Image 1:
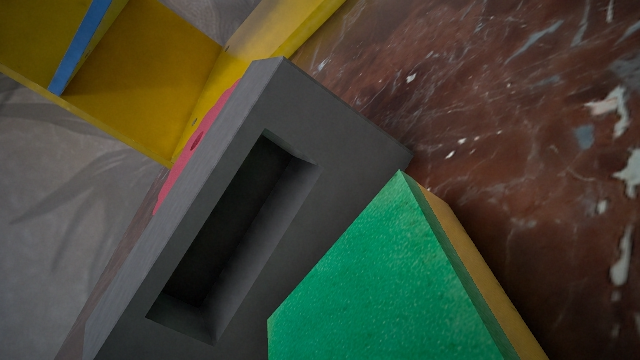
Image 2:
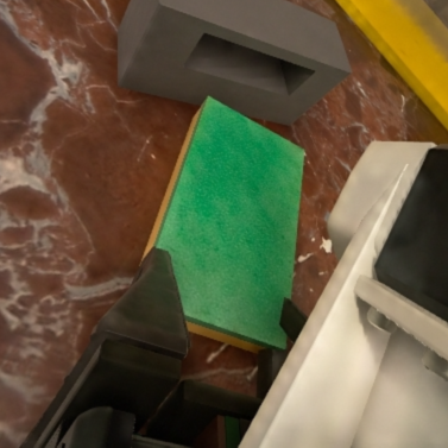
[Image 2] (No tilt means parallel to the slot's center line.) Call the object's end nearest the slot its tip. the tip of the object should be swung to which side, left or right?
left
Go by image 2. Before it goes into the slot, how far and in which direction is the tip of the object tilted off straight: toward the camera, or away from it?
15° away from the camera
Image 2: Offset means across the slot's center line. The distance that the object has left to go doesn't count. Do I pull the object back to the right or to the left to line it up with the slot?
right
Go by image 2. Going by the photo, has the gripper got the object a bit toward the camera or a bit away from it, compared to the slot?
A bit away from the camera, 32.7 mm.
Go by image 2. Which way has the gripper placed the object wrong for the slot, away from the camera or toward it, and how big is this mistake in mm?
Away from the camera, 32.7 mm.
